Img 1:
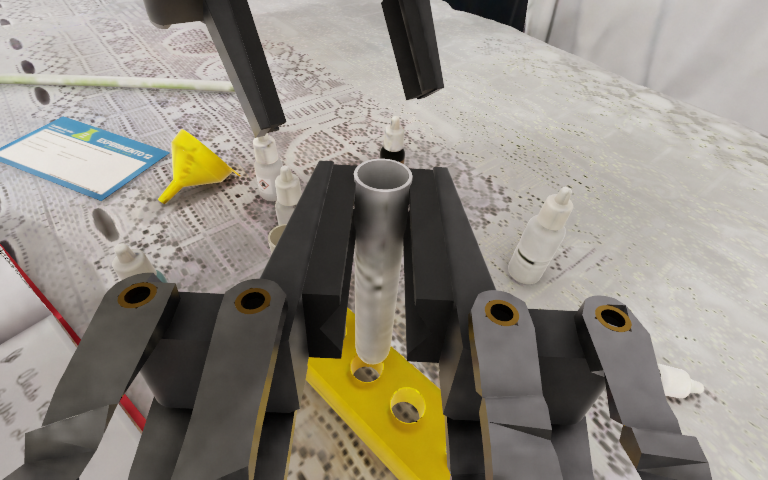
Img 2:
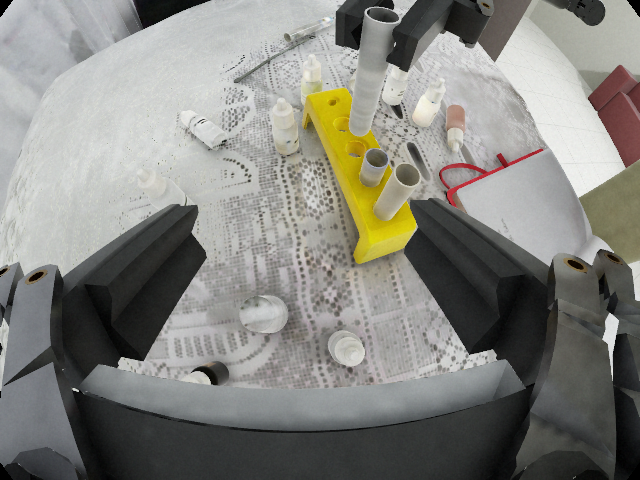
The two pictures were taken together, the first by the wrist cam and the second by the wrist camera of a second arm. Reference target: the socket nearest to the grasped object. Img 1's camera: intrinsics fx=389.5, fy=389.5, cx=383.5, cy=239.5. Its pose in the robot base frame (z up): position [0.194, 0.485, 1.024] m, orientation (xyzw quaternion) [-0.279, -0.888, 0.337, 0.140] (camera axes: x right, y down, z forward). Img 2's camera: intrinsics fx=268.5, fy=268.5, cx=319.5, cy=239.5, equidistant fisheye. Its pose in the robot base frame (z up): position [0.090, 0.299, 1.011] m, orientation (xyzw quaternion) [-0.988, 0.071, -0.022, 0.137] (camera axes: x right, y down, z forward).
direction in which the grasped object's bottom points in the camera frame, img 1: [-0.05, 0.72, 0.69]

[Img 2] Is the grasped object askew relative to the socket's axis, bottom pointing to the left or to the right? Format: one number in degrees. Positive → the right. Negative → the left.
0
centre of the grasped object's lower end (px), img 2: (358, 130)
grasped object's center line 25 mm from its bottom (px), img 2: (363, 108)
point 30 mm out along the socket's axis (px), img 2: (361, 124)

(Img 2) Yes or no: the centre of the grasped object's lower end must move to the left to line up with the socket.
no

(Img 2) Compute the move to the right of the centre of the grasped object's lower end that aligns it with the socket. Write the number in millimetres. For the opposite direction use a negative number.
1.4
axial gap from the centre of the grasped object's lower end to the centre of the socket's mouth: 19.7 mm

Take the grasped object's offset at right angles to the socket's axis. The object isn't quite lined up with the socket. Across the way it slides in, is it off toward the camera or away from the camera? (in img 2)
away

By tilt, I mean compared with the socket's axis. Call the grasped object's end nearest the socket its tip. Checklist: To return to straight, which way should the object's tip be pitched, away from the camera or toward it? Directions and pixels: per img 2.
The tip should be pitched 4° toward the camera.

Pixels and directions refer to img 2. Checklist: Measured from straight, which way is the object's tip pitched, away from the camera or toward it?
The tip is pitched 4° away from the camera.
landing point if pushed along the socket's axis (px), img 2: (354, 145)
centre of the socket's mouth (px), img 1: (367, 366)
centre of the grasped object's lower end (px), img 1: (372, 352)
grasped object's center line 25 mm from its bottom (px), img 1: (374, 321)
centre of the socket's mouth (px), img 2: (355, 148)
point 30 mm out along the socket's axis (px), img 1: (369, 336)
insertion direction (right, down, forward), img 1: [-0.06, 0.68, 0.73]
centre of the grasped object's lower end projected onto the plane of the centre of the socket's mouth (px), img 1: (370, 371)
